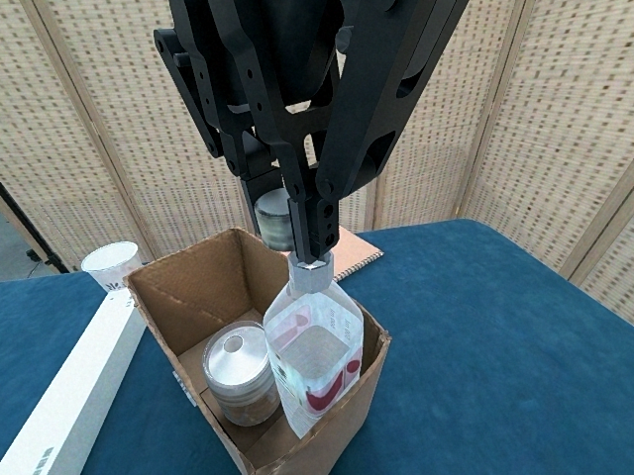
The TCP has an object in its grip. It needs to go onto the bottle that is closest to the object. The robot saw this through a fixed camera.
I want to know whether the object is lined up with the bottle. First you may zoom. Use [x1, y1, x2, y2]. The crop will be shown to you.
[240, 170, 370, 300]
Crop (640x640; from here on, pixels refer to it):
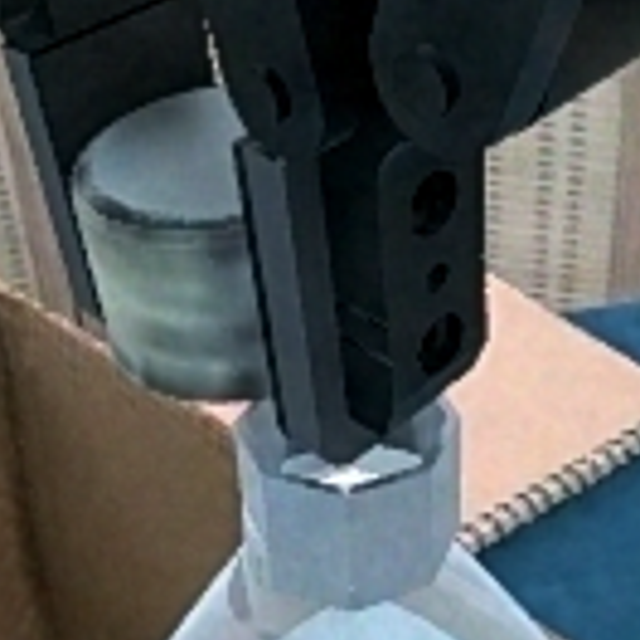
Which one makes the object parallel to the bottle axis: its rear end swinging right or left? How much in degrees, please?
3° right
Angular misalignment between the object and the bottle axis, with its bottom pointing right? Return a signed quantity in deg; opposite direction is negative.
3
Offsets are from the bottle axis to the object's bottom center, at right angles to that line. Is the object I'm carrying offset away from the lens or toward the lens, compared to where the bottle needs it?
It's offset away from the lens.
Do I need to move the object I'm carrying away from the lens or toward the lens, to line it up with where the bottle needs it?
I need to move it toward the lens.
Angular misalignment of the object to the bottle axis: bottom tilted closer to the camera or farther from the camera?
Farther
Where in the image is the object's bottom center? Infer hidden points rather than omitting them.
(249, 312)
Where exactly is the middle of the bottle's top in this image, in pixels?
(346, 419)
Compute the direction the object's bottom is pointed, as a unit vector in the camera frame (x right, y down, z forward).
[0.09, 0.79, 0.60]
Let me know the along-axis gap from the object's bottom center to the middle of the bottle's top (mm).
11.8
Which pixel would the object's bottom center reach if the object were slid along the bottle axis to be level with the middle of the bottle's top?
(258, 395)
